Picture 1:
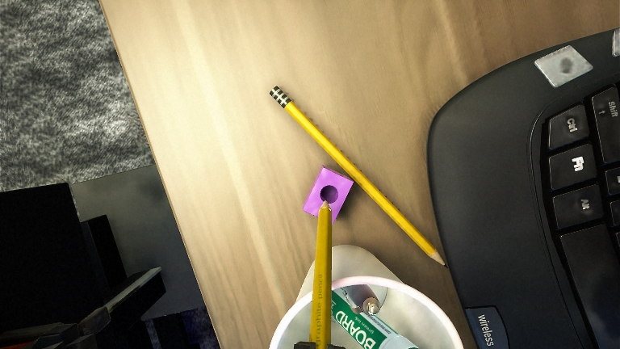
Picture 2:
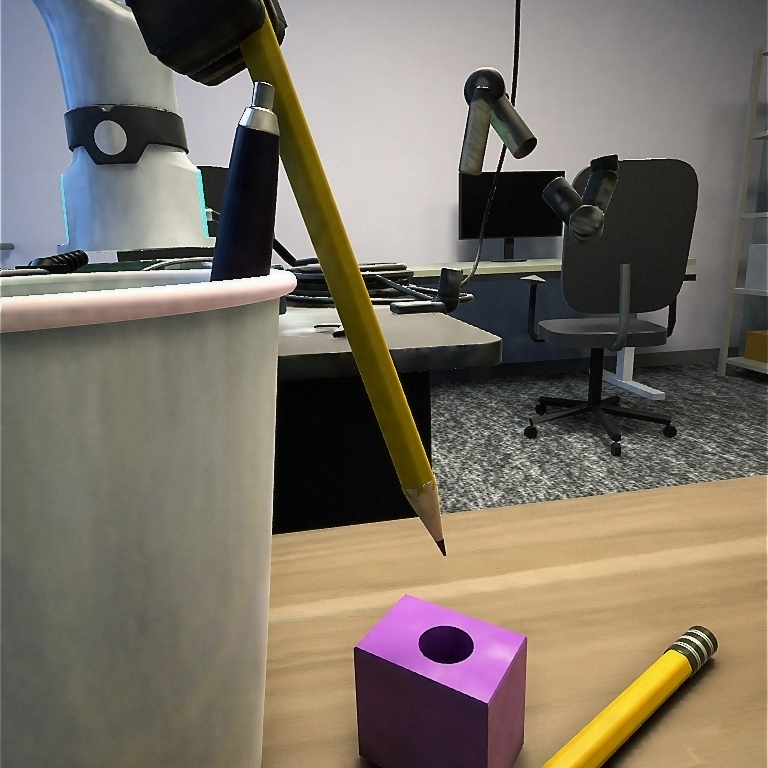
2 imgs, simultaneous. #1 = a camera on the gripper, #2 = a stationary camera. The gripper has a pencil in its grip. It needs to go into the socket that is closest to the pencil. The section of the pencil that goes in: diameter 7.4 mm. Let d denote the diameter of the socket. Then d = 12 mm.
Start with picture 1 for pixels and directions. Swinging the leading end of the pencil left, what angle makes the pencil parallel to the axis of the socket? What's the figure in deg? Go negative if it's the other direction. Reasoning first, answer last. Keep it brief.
Leading end at [325, 199]
50 mm back along its center line: [323, 247]
If it were straight, that would be at [329, 214]
The difference has a component of 5.0 px left
At about 2.16 px/mm, that's 5.0 / 2.16 = 2.3 mm
Its tail end leans asin(2.3 / 50) = 3° that way, so its leading end points right
Final answer: 3

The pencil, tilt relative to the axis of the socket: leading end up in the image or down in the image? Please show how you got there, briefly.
Leading end at [325, 199]
50 mm back along its center line: [323, 247]
If it were straight, that would be at [329, 214]
The difference has a component of 33.5 px down in the image
At about 2.13 px/mm, that's 33.5 / 2.13 = 15.7 mm
Its tail end leans asin(15.7 / 50) = 18° that way, so its leading end points up in the image
Final answer: Up

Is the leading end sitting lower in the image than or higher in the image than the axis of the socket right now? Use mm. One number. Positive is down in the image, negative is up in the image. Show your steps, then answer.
Leading end at [325, 199], socket at [329, 194]
Gap along the axis ≈ 19.7 mm
Pushed straight in, it lands at [324, 194]
Its miss has a component of 0.2 px down in the image
Scale that way ≈ 1.54 px/mm
Offset = 0.2 / 1.54 = 0.1 mm
Final answer: 0.1
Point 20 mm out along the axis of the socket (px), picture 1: [330, 198]
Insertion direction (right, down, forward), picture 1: [0.01, -0.08, 1.00]
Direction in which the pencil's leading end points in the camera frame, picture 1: [0.06, -0.39, 0.92]
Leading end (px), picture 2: [445, 555]
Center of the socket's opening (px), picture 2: [445, 643]
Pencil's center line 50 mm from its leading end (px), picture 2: [364, 334]
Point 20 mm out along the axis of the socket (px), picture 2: [445, 561]
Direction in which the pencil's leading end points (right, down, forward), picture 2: [0.34, 0.93, 0.15]
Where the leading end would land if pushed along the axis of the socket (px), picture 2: [445, 635]

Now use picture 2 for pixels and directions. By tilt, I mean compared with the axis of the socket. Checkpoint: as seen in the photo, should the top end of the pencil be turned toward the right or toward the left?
right
